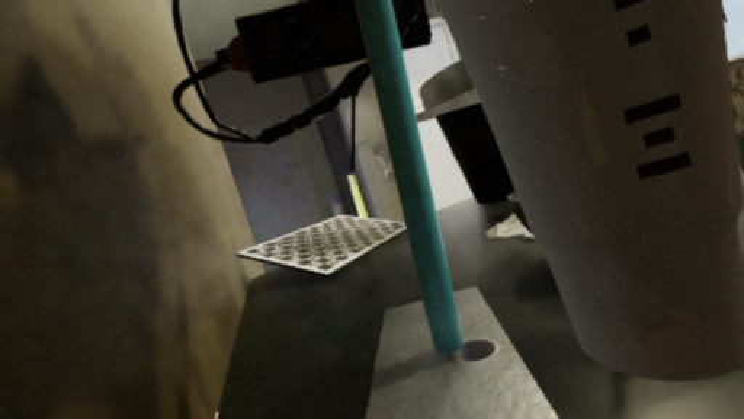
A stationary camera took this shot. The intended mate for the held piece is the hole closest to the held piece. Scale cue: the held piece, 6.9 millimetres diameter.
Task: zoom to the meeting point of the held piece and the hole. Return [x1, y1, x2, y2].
[330, 229, 520, 419]
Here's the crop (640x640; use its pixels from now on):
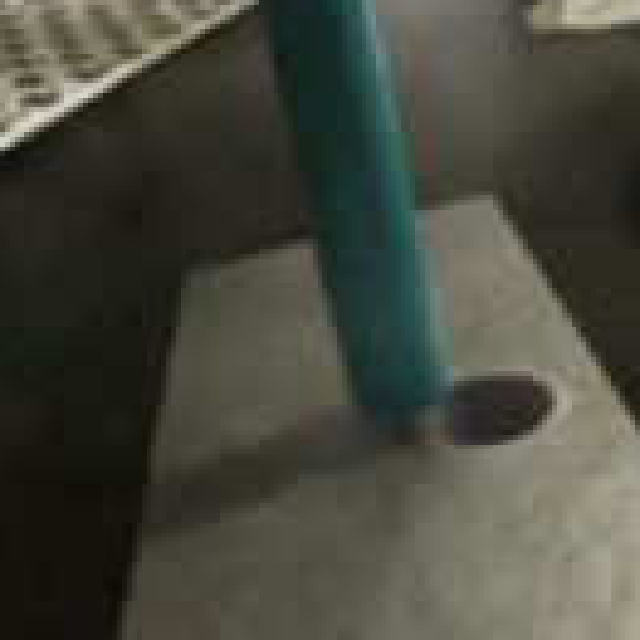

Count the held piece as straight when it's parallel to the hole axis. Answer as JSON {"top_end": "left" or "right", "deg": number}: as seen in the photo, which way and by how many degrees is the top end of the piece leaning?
{"top_end": "right", "deg": 4.6}

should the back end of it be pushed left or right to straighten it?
left

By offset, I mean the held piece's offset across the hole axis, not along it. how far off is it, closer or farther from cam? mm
farther, 1.6 mm

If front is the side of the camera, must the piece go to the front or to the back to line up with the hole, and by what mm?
To the front, 1.6 mm.

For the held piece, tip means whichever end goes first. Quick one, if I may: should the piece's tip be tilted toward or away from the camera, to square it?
Toward

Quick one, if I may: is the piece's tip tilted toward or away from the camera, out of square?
Away
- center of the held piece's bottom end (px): (399, 396)
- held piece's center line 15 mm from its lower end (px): (354, 189)
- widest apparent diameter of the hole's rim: 133 px
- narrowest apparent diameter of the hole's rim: 70 px
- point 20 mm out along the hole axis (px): (401, 121)
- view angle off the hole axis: 60.9°
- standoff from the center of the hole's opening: 1.3 mm
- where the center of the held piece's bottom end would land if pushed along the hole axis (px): (405, 414)
